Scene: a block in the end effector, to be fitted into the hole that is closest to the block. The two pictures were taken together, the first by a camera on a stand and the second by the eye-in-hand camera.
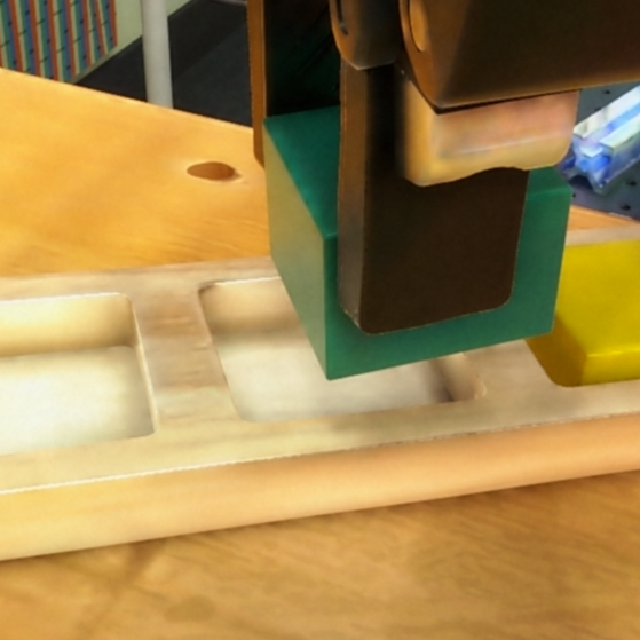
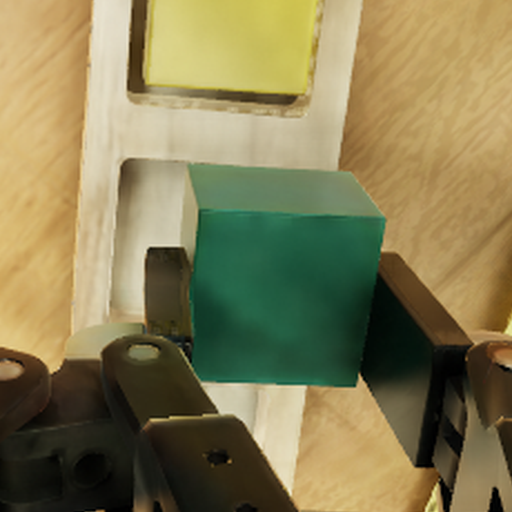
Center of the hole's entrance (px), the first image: [336, 339]
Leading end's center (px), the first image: [405, 293]
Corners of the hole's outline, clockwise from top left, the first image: [194, 285], [413, 267], [491, 397], [241, 426]
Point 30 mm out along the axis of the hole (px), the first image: [351, 170]
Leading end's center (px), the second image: [259, 247]
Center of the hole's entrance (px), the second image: [201, 253]
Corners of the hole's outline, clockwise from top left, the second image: [120, 156], [301, 171], [277, 344], [105, 331]
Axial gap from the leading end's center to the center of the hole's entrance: 14 mm
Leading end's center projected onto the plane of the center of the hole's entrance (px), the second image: [250, 226]
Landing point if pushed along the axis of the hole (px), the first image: [394, 370]
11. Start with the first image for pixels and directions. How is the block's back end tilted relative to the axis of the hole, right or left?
Left
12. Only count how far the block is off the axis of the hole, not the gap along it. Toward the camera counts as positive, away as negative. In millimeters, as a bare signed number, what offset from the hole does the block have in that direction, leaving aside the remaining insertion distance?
7
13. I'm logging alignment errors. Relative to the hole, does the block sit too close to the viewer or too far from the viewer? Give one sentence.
It sits too close to the viewer.
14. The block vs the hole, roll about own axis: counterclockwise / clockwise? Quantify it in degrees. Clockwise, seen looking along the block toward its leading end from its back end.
1° counterclockwise
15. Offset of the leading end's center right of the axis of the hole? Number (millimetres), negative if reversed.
+10
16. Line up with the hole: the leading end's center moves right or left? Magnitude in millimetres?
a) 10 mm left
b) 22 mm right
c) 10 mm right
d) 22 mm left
a
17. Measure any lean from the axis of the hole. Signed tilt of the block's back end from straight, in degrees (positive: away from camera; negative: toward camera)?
-4°
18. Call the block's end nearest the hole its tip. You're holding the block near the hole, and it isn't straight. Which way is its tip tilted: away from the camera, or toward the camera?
away
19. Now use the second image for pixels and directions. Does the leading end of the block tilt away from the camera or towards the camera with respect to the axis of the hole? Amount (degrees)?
7° towards
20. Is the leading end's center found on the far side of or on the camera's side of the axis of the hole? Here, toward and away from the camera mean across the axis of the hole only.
Camera's side
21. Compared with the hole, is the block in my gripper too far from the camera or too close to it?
It's too close to the camera.
